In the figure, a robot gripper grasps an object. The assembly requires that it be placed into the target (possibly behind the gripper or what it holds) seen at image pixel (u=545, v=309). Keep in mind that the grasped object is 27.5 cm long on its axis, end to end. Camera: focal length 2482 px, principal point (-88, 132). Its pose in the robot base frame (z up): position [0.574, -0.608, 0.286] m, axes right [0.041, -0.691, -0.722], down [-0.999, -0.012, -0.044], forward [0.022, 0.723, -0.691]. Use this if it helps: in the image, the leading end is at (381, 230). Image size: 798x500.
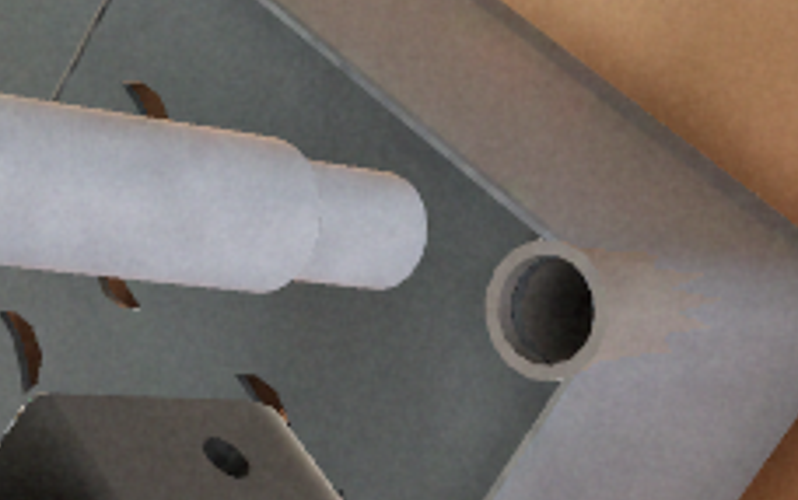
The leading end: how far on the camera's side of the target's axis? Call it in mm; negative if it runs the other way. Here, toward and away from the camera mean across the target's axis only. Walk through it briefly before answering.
Leading end at (381, 230), target at (545, 309)
Gap along the axis ≈ 37.0 mm
Pushed straight in, it lands at (568, 236)
Its miss has a component of 23.2 px closer to the camera
Scale that way ≈ 7.5 px/mm
Offset = 23.2 / 7.5 = 3.1 mm
=> 3.1

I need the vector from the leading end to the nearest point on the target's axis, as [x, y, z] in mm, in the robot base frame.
[-8.8, 2.7, 0.0]

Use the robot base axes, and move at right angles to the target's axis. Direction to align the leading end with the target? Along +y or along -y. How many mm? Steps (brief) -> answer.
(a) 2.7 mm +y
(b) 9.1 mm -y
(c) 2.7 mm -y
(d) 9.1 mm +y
Move down in the image ≈ 8.7 mm, along [-1.00, -0.05, 0.00]
Move farther from the camera ≈ 3.1 mm, along [-0.05, 1.00, 0.00]
y: 8.7 × -0.05 + 3.1 × 1.0 = 2.7 mm
=> a

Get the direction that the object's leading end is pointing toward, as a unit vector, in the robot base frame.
[-0.07, -0.11, -0.99]

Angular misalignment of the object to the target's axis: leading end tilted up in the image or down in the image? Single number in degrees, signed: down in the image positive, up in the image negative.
4

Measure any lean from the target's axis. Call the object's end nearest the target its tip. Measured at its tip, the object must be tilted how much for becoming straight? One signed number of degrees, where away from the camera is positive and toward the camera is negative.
+6°

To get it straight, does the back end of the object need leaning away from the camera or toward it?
Toward the camera

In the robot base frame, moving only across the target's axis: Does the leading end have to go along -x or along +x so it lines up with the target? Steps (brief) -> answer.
Move down in the image ≈ 8.7 mm, along [-1.00, -0.05, 0.00]
Move farther from the camera ≈ 3.1 mm, along [-0.05, 1.00, 0.00]
x: 8.7 × -1.0 + 3.1 × -0.05 = -8.9 mm
=> -x
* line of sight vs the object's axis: 42°
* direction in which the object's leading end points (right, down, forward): [0.79, 0.11, 0.61]
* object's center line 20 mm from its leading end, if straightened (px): (264, 227)
